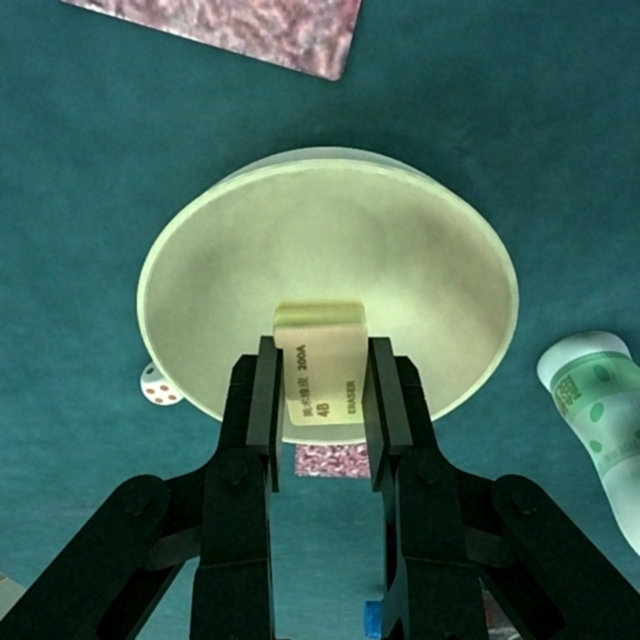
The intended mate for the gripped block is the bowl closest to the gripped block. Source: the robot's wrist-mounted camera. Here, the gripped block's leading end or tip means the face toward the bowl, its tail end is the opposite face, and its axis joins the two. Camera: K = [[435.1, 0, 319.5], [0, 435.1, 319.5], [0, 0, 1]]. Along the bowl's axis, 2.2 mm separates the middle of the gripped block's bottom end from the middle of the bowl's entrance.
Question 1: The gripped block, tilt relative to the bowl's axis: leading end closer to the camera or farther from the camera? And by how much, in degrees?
Farther, 1°

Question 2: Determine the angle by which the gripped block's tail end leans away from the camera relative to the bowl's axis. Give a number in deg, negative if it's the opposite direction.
-1

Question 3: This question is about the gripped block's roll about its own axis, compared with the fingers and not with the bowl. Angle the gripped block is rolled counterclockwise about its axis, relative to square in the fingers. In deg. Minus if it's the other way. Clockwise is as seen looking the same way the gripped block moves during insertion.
6

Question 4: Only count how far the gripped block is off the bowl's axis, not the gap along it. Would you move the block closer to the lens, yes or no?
Yes

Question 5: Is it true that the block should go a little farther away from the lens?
No

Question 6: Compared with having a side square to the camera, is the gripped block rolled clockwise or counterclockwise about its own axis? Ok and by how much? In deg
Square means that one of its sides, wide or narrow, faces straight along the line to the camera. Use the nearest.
Counterclockwise, 3°

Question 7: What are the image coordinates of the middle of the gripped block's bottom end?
[324, 350]

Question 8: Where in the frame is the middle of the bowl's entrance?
[326, 342]

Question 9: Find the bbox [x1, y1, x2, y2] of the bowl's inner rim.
[145, 173, 510, 441]

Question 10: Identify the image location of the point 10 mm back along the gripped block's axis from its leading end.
[324, 374]

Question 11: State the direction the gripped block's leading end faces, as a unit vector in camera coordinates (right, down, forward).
[-0.01, -0.64, 0.77]

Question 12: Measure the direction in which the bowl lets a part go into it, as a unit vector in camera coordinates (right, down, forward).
[0.00, -0.66, 0.75]

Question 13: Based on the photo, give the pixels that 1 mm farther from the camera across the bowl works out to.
2.3

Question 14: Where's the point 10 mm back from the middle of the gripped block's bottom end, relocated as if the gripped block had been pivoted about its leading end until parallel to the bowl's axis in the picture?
[324, 374]

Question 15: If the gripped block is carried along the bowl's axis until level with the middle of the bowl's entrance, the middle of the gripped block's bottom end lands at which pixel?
[324, 345]

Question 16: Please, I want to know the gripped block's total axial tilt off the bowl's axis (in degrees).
1°
